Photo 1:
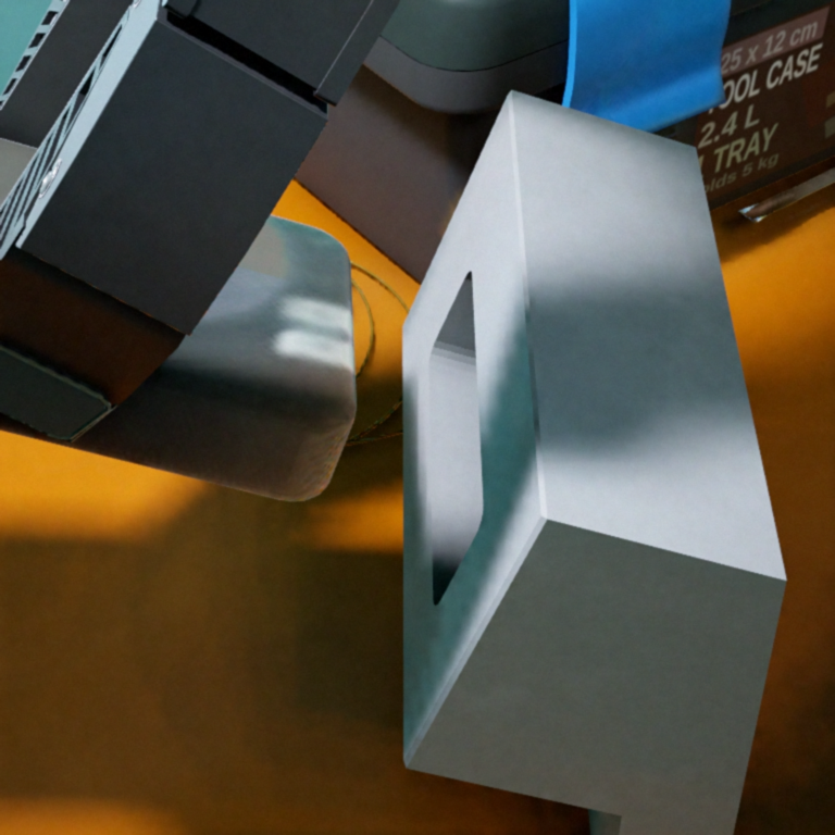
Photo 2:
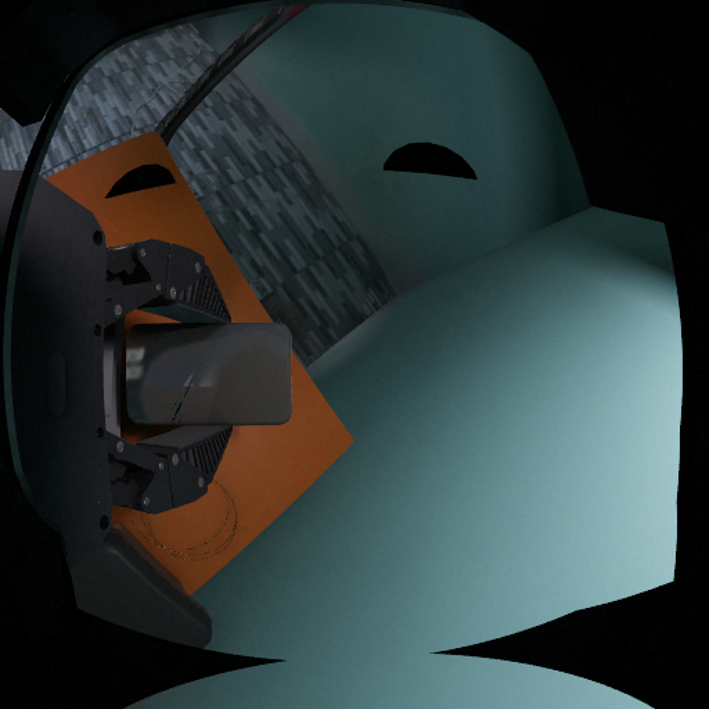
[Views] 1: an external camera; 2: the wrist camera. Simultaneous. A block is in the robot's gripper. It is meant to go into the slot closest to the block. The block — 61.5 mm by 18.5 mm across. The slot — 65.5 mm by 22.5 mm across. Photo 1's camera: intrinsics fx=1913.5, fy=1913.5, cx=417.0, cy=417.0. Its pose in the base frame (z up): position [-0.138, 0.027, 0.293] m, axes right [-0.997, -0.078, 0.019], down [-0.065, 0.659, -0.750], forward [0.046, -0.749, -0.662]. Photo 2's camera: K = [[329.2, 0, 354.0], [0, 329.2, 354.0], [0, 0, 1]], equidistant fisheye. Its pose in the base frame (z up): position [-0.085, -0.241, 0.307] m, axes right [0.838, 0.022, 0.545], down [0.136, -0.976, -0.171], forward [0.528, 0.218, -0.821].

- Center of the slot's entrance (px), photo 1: (453, 429)
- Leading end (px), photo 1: (341, 366)
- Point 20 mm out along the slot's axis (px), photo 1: (341, 399)
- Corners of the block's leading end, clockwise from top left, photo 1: (353, 243), (361, 417), (326, 504), (323, 323)
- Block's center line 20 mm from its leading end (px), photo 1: (226, 336)
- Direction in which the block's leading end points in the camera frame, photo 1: [0.94, 0.25, 0.23]
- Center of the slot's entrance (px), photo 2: (105, 366)
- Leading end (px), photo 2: (130, 373)
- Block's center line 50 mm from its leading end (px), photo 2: (202, 374)
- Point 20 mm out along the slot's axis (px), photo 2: (130, 366)
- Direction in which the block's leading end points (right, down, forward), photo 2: [-0.97, 0.00, -0.26]
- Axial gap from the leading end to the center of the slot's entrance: 21.1 mm
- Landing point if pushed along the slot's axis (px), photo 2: (103, 373)
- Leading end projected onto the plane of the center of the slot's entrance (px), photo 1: (458, 398)
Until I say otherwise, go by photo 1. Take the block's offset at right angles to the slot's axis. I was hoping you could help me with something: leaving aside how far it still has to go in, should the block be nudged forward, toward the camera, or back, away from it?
forward
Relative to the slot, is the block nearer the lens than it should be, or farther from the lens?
Farther
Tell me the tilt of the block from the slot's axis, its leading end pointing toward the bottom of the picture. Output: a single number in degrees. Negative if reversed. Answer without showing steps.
0
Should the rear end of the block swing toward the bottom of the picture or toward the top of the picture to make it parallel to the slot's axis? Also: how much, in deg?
0°
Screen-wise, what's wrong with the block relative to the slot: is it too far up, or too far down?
It's too far up on the screen.
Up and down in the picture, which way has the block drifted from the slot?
Up
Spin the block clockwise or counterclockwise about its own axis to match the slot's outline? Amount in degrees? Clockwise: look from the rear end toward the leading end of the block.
Clockwise, 7°
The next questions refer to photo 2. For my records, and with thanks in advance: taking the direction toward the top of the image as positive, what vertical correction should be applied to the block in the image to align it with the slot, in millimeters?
+4.7 mm
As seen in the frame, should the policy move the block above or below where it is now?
Above
